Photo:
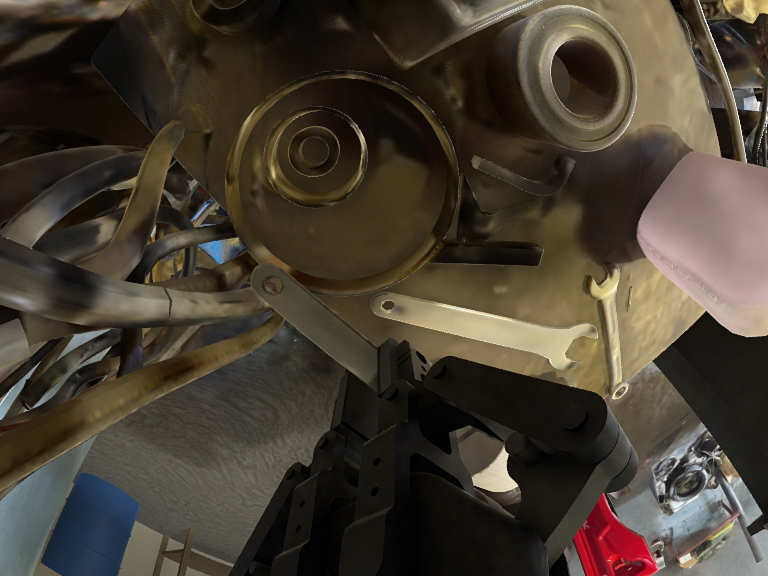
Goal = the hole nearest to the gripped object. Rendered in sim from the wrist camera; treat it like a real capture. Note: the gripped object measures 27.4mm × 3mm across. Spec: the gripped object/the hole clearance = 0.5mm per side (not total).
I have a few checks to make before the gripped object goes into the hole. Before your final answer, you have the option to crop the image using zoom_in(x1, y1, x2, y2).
zoom_in(290, 300, 520, 530)
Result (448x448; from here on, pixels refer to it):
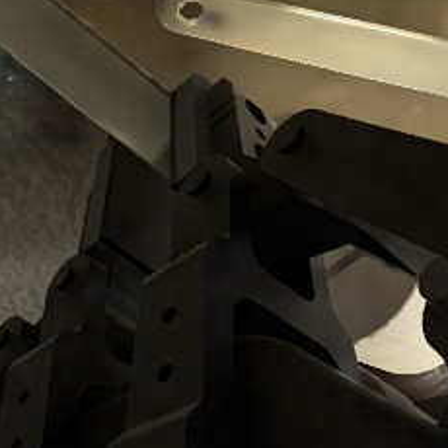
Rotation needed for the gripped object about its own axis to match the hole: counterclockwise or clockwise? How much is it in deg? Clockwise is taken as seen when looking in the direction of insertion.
clockwise, 9 degrees
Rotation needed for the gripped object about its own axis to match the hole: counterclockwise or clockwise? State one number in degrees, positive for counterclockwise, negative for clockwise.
-9
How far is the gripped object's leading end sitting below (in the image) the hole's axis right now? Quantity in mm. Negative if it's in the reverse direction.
2.0
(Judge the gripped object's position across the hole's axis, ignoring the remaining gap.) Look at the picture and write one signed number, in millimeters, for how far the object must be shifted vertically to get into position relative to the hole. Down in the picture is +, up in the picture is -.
-2.0 mm
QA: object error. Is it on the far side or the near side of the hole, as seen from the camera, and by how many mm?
Near side, 4.0 mm
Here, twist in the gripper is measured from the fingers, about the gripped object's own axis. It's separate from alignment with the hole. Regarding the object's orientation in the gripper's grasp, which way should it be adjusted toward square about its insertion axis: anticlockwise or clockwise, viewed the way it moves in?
Clockwise
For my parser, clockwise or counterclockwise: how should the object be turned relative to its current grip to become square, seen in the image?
clockwise
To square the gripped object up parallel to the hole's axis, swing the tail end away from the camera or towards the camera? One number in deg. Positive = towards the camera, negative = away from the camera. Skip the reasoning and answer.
0
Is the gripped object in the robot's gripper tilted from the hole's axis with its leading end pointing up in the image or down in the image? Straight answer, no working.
down
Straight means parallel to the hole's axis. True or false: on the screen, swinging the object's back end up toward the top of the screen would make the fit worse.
True
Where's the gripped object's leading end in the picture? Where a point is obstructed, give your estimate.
[340, 262]
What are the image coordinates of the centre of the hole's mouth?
[349, 259]
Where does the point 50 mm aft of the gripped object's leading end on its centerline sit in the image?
[221, 175]
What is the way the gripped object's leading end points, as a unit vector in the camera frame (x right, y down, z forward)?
[0.69, 0.64, 0.34]
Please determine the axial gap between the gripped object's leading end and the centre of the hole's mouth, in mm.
6.7 mm
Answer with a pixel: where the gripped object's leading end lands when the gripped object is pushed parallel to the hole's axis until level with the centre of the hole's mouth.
[354, 270]
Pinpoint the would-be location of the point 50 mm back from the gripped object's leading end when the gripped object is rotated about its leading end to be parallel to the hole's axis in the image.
[210, 192]
